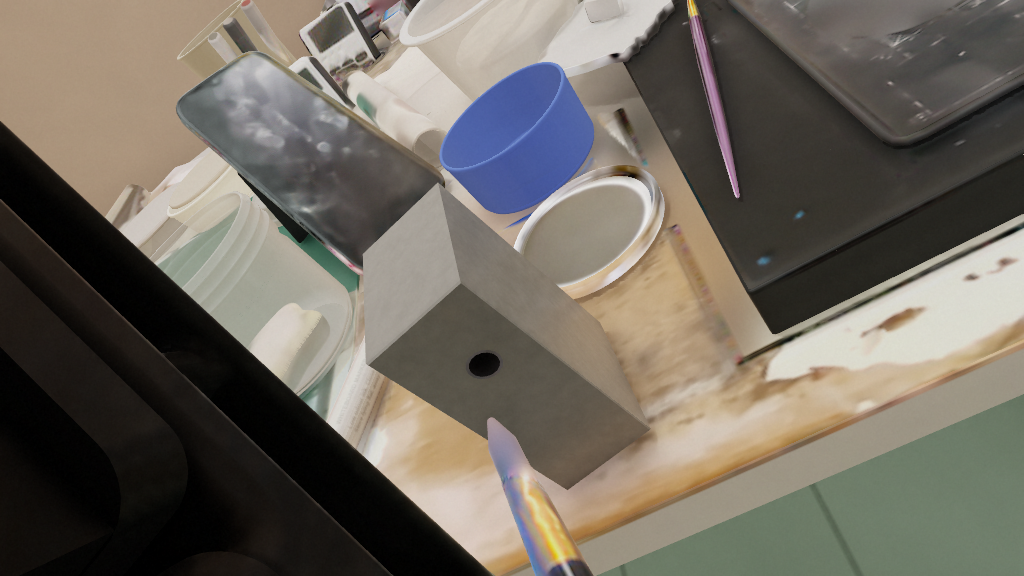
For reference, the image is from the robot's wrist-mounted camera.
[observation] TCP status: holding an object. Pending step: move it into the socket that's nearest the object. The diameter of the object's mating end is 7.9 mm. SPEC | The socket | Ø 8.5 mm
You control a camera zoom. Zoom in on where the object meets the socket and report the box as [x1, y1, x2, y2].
[310, 206, 680, 576]
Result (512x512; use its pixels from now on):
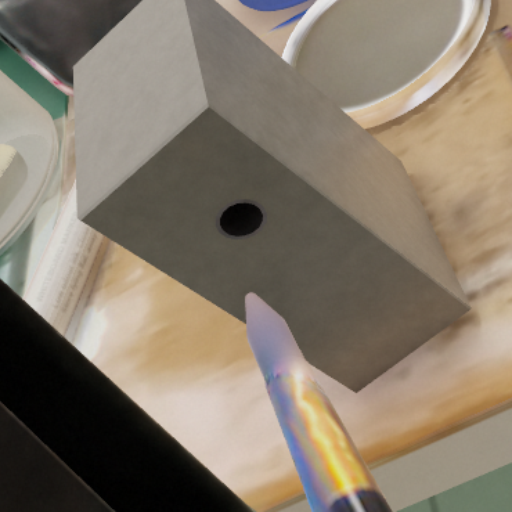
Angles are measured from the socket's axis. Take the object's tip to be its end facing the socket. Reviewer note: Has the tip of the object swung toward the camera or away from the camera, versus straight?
The tip has swung 10.9° away from the camera.
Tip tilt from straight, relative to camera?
10.9° away from the camera.
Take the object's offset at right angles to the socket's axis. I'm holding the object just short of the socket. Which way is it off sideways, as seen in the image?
Left.
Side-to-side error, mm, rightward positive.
-1 mm
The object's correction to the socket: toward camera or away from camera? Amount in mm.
Away from camera, 8 mm.
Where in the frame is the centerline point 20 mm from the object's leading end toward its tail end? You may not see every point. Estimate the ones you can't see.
(284, 369)
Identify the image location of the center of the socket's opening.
(241, 219)
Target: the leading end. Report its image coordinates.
(250, 297)
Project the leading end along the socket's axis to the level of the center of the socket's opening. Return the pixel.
(227, 192)
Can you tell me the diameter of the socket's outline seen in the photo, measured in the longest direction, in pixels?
43
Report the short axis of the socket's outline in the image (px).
32
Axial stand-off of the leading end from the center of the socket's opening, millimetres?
28 mm
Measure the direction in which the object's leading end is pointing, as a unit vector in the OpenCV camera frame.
[-0.28, -0.37, 0.89]
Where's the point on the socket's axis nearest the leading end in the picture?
(266, 325)
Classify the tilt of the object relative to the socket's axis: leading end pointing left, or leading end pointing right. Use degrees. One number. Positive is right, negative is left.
-7.5
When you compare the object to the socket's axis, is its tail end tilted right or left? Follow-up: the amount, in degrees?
7.5 degrees right
